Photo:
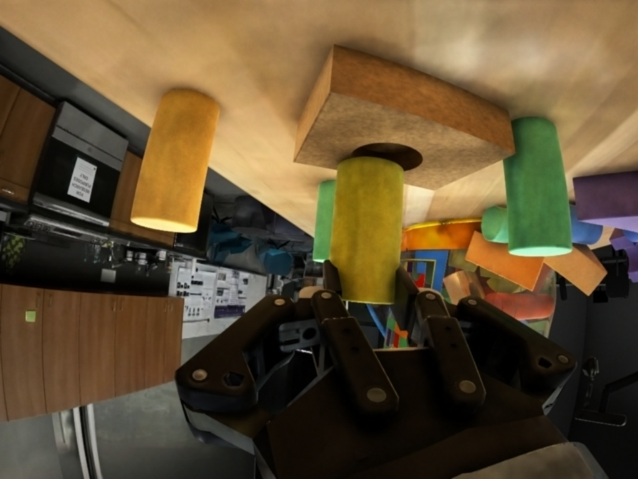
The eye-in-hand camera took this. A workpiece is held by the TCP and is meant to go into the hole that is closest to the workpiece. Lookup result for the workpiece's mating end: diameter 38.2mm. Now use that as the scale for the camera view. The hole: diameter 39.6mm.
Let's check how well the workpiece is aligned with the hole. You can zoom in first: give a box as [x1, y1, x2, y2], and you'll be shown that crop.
[220, 90, 500, 370]
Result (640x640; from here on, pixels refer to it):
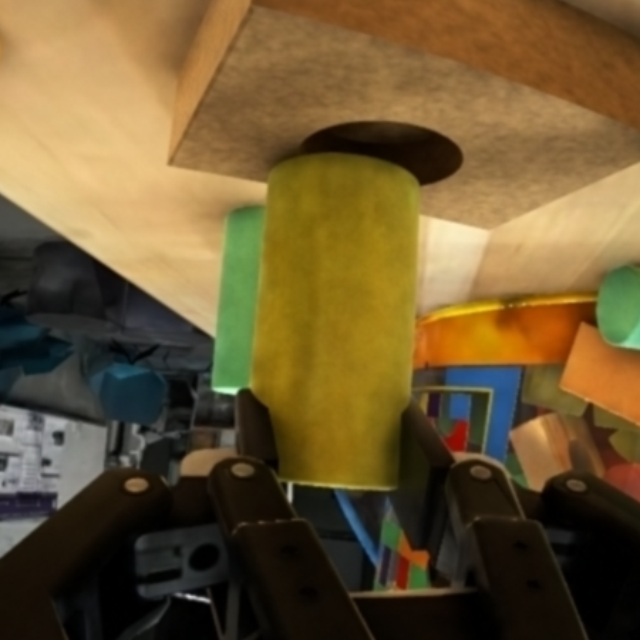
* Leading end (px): (344, 181)
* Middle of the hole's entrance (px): (380, 158)
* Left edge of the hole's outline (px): (298, 155)
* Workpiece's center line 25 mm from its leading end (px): (338, 278)
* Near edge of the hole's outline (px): (383, 120)
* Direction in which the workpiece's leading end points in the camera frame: [0.10, -0.99, 0.13]
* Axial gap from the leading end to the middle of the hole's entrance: 2.4 mm
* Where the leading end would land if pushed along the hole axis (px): (344, 172)
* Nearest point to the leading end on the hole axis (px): (380, 167)
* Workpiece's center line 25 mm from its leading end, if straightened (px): (340, 277)
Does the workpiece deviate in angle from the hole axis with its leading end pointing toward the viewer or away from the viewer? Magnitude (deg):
1.2° toward
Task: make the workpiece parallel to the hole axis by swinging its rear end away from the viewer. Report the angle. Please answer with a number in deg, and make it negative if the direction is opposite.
-1.2
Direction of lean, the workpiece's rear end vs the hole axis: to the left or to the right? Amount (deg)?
1.1° left
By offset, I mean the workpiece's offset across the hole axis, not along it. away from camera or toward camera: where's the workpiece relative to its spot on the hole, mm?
away from camera, 9.8 mm
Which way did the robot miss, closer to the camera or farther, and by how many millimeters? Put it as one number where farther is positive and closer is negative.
+9.8 mm
